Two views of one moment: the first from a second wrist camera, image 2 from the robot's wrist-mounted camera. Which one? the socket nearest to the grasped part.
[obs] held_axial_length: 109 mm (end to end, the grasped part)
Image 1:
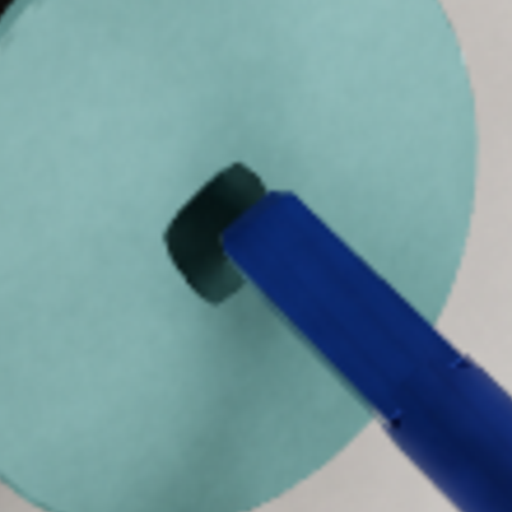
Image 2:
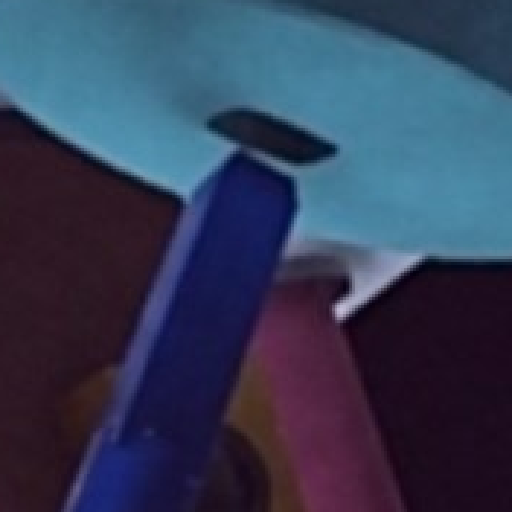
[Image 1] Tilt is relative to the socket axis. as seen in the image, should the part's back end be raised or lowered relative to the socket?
it should be raised.
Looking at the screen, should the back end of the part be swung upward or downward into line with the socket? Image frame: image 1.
upward
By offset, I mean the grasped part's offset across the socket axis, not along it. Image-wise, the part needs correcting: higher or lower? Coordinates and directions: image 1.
Lower
